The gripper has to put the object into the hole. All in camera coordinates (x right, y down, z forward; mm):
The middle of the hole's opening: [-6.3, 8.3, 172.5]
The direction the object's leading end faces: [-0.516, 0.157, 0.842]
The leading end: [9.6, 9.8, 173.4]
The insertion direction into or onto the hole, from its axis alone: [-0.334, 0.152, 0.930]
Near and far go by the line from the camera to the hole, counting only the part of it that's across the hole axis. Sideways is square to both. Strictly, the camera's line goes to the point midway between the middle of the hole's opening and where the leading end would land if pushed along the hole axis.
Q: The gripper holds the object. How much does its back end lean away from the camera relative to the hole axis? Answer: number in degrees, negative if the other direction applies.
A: 11
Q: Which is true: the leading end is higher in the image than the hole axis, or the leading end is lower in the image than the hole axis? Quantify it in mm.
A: lower, 6.0 mm
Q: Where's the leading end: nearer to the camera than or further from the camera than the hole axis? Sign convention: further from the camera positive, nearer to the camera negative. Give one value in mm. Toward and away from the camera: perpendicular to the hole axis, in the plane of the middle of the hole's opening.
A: 14.3
